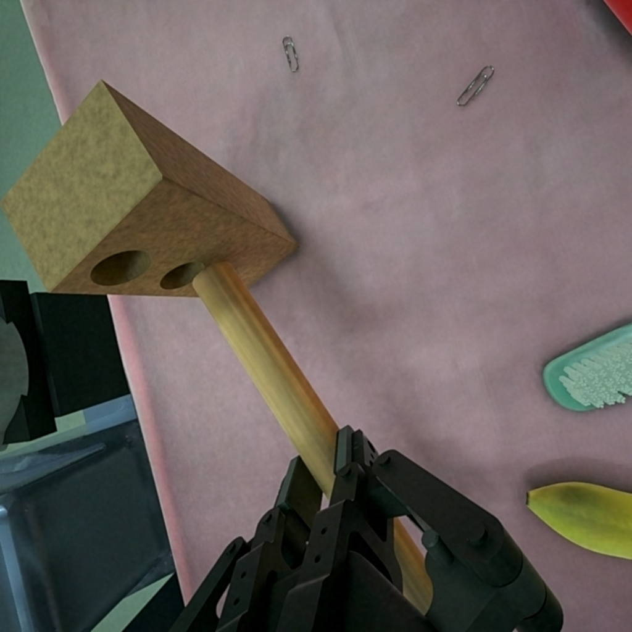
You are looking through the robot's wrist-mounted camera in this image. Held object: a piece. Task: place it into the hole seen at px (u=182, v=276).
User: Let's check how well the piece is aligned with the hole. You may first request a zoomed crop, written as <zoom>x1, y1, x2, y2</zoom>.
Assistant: <zoom>110, 210, 340, 440</zoom>
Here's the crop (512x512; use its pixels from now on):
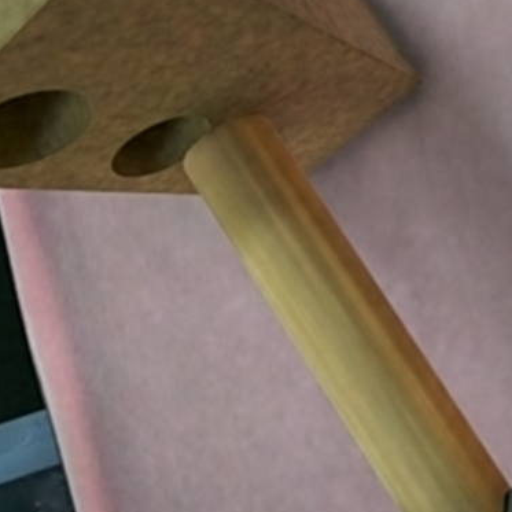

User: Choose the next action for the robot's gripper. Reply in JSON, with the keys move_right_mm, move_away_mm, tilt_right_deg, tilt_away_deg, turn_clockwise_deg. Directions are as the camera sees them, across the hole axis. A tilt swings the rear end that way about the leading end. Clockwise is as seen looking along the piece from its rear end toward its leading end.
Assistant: {"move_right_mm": -14.4, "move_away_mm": -1.2, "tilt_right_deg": -1, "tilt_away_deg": 0, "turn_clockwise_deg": 0}

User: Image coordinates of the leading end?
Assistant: (226, 143)

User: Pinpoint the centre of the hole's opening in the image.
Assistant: (162, 147)

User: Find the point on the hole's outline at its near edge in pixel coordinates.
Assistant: (147, 127)

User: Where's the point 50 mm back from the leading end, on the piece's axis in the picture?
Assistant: (328, 300)

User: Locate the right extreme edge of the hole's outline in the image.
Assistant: (208, 122)

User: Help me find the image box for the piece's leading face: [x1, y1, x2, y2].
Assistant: [181, 113, 269, 171]

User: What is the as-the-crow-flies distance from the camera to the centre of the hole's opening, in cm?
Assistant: 20.3 cm

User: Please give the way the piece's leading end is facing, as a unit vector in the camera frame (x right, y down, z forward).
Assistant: [-0.56, -0.82, 0.12]

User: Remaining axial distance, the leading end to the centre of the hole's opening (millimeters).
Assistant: 6.8 mm

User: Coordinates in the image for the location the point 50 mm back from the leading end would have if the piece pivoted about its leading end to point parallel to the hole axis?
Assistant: (326, 301)

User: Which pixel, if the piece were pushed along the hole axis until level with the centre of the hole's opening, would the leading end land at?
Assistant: (213, 122)

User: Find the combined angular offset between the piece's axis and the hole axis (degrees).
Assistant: 0.7 degrees
